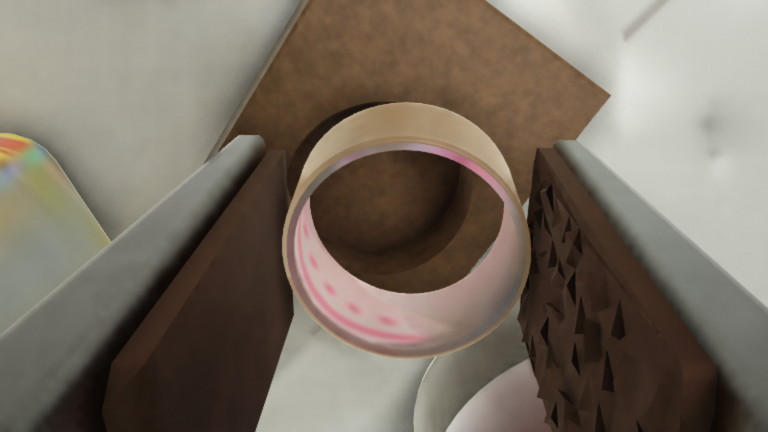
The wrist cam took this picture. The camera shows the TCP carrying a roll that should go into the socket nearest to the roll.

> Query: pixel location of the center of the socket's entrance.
(380, 194)
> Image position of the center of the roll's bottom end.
(405, 209)
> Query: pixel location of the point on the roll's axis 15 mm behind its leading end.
(403, 255)
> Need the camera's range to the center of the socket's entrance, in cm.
12.5 cm
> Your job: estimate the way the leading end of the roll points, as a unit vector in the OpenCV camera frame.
[0.04, -0.39, 0.92]
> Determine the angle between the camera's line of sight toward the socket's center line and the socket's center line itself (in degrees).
25°
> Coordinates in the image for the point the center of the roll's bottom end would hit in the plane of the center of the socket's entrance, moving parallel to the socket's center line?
(378, 142)
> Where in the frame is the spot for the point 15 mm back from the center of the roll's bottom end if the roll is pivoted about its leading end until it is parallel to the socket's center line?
(425, 260)
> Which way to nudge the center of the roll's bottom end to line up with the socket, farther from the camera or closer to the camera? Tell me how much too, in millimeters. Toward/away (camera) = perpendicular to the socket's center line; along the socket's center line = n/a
Farther, 10.4 mm
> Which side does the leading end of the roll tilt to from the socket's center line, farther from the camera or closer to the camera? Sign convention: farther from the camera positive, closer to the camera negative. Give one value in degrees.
6
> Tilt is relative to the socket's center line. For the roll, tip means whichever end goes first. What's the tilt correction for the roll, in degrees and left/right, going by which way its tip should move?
9° left
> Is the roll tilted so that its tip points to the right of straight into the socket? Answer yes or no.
yes
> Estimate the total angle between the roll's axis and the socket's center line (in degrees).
11°
